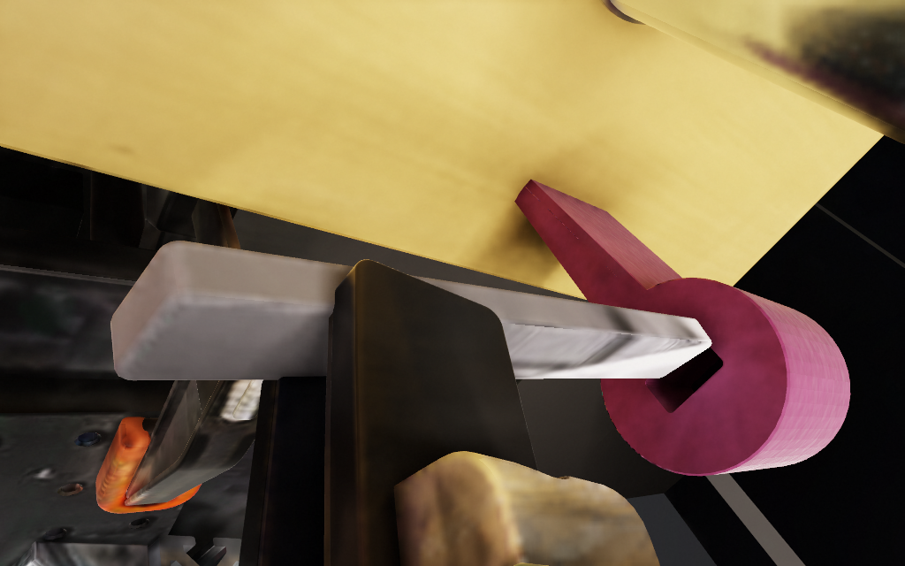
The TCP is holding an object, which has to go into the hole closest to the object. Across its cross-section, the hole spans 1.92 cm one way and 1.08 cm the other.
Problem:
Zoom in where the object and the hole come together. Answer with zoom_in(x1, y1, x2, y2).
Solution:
zoom_in(490, 190, 760, 460)
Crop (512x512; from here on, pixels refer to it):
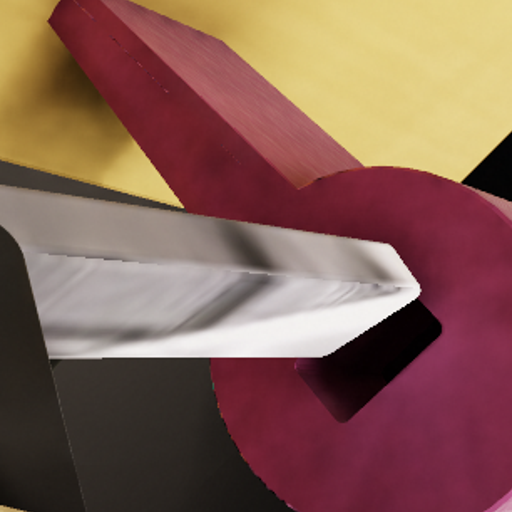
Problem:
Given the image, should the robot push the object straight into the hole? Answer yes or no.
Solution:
No. Tilt the object's back end 3 deg toward the top of the picture and 3 deg to the far side, pivoting on its leading end. Turn it 10 deg counterclockwise, as seen from its back end. Shift the object 6.1 mm toward the bottom of the picture. Then push it straight in.
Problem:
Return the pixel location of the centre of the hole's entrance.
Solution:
(365, 347)
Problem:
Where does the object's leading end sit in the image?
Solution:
(361, 300)
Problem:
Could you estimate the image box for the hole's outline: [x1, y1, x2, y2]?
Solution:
[291, 267, 446, 427]
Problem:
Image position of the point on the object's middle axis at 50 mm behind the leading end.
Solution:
(141, 283)
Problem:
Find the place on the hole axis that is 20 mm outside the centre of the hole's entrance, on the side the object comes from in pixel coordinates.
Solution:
(285, 338)
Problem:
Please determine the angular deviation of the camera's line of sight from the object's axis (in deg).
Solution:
24 deg
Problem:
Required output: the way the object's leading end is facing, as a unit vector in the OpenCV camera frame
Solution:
[0.71, 0.11, 0.69]
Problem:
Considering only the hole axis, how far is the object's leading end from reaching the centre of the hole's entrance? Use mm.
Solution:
2.5 mm
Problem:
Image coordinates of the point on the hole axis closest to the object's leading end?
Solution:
(355, 346)
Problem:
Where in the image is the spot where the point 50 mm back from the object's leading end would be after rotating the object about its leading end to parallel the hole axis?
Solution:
(124, 257)
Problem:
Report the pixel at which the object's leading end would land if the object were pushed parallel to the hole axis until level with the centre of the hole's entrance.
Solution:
(370, 302)
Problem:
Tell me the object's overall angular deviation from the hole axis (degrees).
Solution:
4 deg
